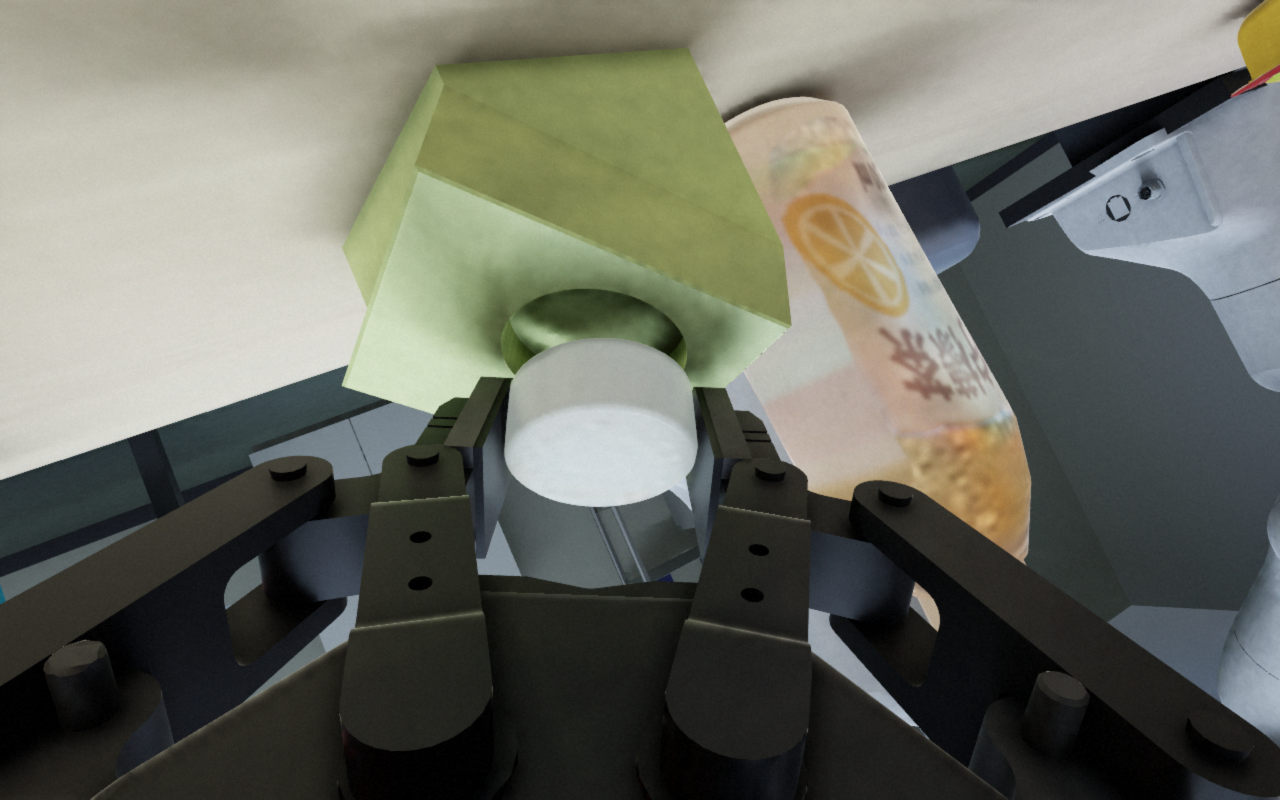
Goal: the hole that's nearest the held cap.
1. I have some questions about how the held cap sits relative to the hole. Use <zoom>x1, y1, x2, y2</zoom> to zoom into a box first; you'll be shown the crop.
<zoom>440, 200, 760, 520</zoom>
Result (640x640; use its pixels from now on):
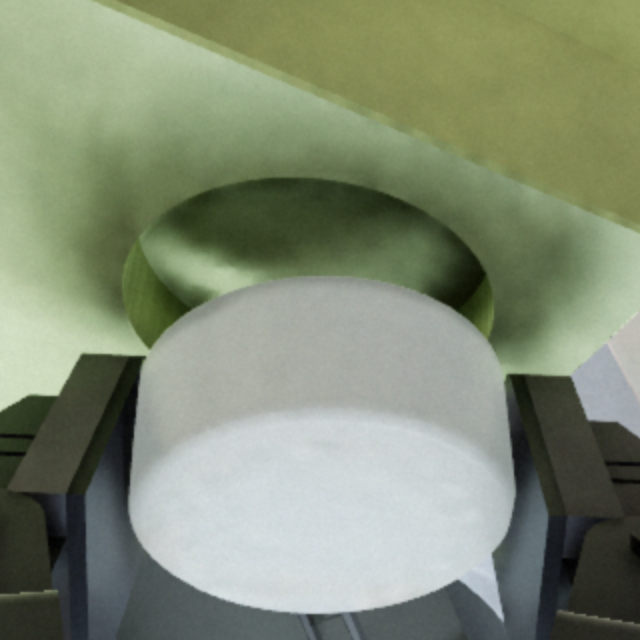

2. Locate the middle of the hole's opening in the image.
(308,309)

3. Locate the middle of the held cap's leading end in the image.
(321,392)

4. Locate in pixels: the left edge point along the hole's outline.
(121,290)

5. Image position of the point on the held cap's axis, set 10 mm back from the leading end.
(322,470)

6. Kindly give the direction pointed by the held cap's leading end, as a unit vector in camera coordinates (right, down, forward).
[-0.04, -0.80, 0.59]

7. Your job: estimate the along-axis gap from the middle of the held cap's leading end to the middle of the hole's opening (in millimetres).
8.3

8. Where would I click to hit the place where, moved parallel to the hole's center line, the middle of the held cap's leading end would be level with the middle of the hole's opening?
(327,331)

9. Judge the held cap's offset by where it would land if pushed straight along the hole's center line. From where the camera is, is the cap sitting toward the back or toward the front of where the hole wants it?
back

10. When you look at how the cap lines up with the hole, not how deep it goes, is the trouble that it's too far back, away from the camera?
Yes

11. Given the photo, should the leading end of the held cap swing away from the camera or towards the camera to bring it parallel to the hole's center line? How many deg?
1° towards

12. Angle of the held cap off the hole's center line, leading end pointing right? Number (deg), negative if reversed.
-5

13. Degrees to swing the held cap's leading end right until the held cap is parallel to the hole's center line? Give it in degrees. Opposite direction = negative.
5

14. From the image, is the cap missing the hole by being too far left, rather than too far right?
No

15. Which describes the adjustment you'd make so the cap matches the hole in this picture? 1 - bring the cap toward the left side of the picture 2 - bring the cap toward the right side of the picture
1

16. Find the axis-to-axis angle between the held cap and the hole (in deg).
5
